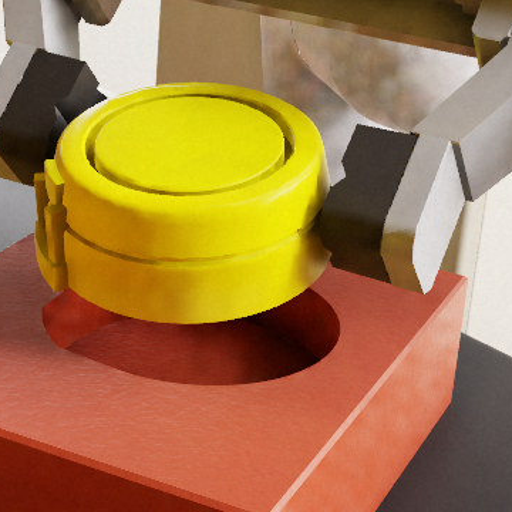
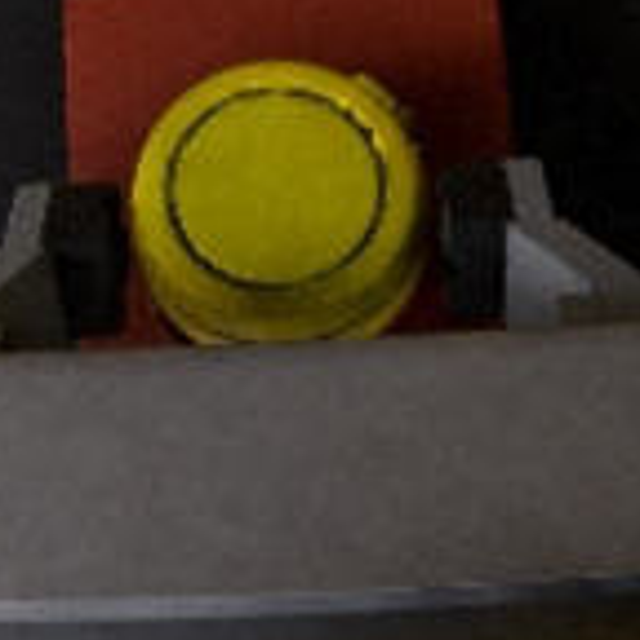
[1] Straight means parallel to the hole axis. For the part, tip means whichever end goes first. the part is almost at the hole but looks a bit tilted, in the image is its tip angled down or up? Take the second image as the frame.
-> its tip is angled down.

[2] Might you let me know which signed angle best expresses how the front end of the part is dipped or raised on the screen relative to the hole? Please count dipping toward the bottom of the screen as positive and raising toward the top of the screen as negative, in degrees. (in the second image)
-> +11°

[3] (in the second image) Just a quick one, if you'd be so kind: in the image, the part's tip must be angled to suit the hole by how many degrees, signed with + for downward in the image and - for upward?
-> -11°

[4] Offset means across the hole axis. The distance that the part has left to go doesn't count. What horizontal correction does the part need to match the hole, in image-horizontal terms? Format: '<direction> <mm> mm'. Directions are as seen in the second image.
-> left 2 mm

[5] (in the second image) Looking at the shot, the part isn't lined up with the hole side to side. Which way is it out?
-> Right

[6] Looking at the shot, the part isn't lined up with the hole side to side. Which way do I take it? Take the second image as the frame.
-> Left
